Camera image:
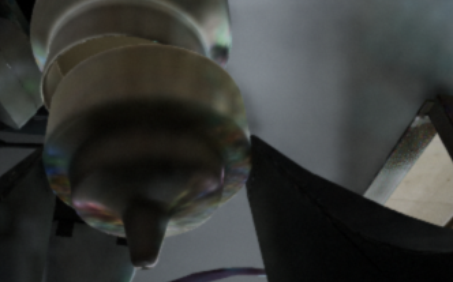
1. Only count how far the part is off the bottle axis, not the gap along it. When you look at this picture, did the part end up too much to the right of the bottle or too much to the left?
right
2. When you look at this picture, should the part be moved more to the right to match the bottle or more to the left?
left
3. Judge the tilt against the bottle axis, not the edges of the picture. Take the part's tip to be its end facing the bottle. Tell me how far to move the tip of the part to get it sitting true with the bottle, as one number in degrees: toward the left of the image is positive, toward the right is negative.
-3°
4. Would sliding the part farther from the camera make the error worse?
Yes
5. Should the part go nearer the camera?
Yes
